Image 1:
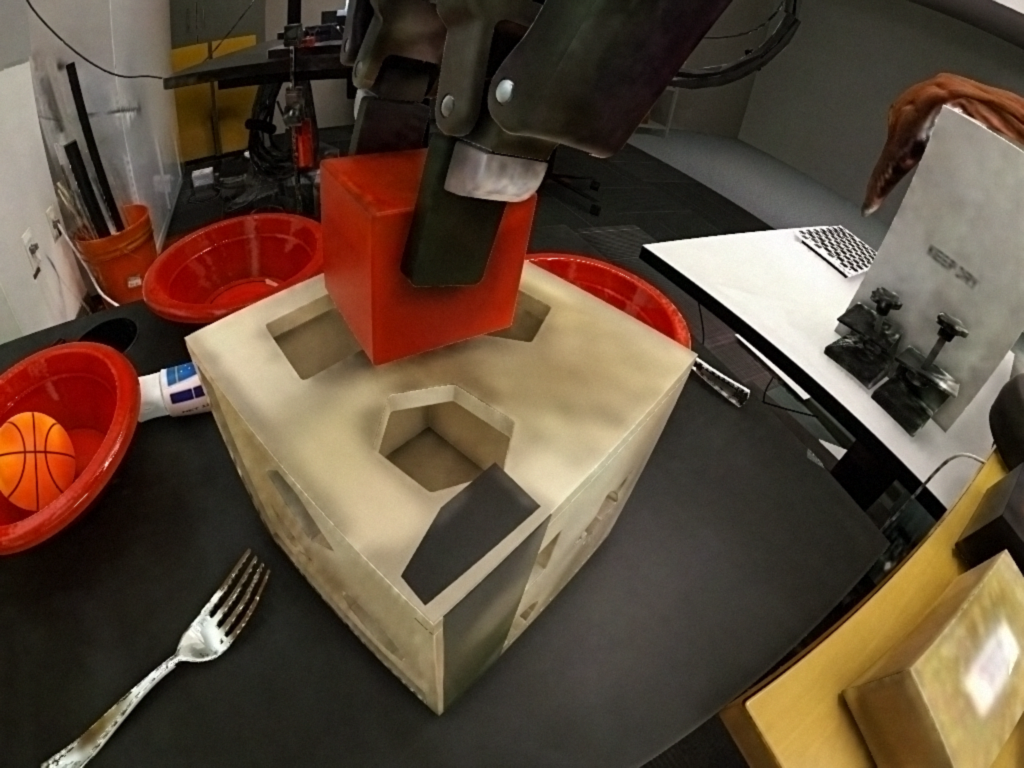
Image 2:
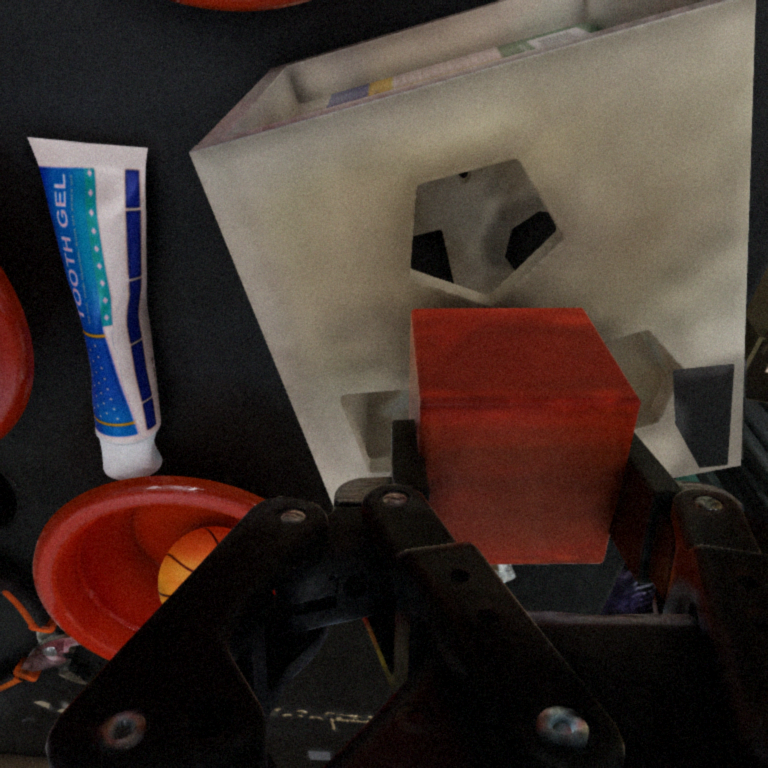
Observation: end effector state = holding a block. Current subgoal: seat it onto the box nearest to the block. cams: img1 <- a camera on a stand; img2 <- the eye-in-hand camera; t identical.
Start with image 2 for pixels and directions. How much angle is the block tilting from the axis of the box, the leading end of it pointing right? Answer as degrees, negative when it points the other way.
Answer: -1
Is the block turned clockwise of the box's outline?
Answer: Yes.
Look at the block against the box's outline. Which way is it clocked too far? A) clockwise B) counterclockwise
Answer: A
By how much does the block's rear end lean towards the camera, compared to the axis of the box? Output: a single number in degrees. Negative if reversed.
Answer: 1
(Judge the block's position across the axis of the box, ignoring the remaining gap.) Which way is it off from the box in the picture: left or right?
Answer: Left
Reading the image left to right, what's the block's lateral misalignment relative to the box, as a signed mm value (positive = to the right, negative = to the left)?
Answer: -7.4 mm
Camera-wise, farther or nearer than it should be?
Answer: Farther
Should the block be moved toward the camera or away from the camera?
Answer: toward the camera
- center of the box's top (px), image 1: (443, 341)
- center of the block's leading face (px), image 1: (414, 306)
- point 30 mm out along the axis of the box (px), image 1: (447, 266)
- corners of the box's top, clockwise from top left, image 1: (183, 338), (451, 222), (700, 353), (435, 628)
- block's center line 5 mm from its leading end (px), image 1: (415, 293)
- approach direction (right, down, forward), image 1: [-0.12, 0.73, 0.68]
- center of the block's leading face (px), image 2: (490, 383)
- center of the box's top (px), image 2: (503, 331)
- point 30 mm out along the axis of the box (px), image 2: (520, 388)
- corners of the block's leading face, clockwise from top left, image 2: (410, 307), (584, 305), (559, 450), (407, 451)
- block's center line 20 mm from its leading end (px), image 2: (501, 424)
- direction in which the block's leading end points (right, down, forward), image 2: [-0.01, -0.52, 0.85]
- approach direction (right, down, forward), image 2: [0.00, -0.55, 0.84]
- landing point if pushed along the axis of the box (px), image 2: (484, 357)
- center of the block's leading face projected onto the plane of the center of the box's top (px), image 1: (414, 341)
